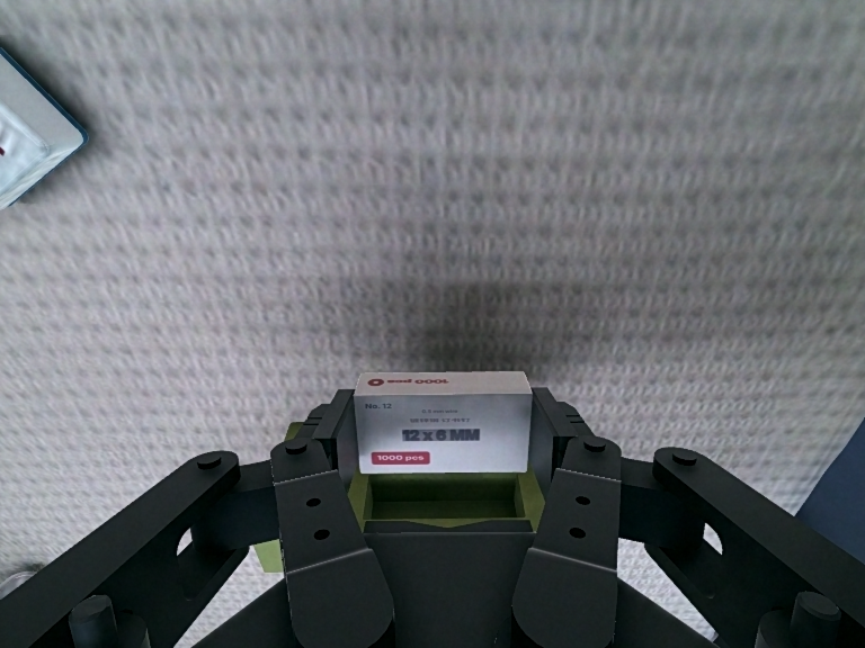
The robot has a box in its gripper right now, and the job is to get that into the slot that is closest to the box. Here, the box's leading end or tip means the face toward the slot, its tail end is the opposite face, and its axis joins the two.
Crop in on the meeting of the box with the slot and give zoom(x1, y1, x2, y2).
zoom(280, 320, 580, 620)
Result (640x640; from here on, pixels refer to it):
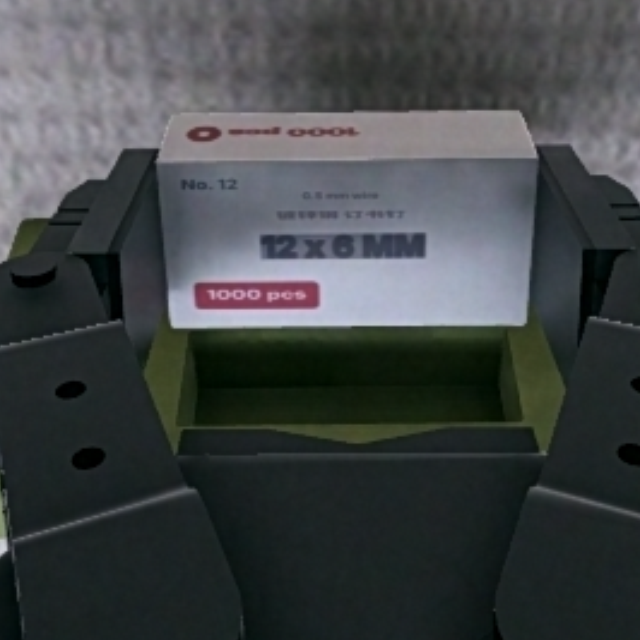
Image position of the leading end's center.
(347, 296)
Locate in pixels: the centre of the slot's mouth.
(348, 374)
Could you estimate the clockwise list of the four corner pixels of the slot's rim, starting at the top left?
(188, 330), (506, 326), (524, 422), (175, 426)
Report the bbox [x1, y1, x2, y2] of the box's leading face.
[170, 267, 527, 329]
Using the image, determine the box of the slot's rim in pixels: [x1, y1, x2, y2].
[175, 326, 524, 426]
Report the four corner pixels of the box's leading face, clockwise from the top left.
(183, 270), (510, 267), (527, 326), (170, 329)
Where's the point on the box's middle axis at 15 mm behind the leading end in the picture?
(346, 218)
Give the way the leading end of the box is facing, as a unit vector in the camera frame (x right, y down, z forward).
[0.01, 0.93, 0.37]
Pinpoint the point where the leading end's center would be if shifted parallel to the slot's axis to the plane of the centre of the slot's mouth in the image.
(349, 400)
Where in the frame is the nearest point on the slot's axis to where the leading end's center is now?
(346, 271)
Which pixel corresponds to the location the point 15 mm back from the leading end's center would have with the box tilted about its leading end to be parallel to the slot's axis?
(346, 231)
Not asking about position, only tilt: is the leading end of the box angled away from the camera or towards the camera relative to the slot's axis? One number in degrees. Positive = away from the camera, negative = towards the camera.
-12
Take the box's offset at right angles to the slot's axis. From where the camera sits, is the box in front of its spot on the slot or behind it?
in front
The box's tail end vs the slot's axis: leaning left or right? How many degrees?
0°
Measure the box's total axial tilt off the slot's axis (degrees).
12
